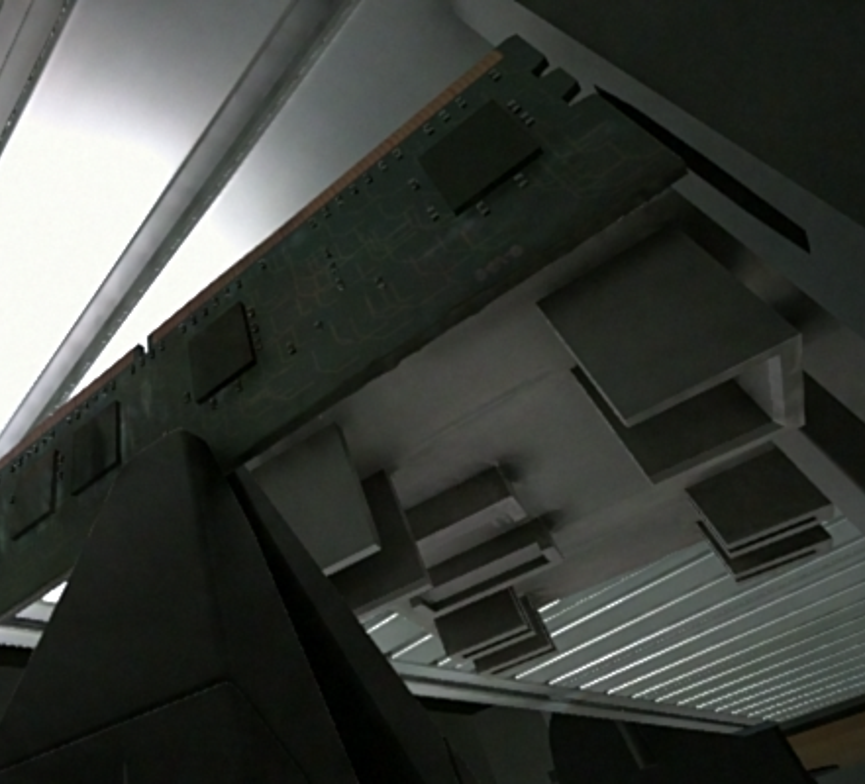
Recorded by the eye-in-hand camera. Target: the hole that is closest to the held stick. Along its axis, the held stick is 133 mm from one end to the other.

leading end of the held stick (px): [587, 89]
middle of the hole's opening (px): [683, 153]
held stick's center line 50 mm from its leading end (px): [209, 374]
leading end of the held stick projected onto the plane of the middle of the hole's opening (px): [627, 59]
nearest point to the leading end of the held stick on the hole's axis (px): [644, 180]
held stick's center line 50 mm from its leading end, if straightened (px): [212, 379]
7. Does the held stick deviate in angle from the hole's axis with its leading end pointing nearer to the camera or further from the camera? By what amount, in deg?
0°
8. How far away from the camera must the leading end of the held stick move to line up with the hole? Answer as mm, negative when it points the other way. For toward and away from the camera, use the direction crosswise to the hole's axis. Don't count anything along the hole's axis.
+3.2
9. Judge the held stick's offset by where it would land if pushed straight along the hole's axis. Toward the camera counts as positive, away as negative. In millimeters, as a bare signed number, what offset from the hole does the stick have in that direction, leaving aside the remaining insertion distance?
3.2
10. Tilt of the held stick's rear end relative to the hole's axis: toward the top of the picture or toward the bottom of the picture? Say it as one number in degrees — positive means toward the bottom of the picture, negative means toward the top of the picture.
-1
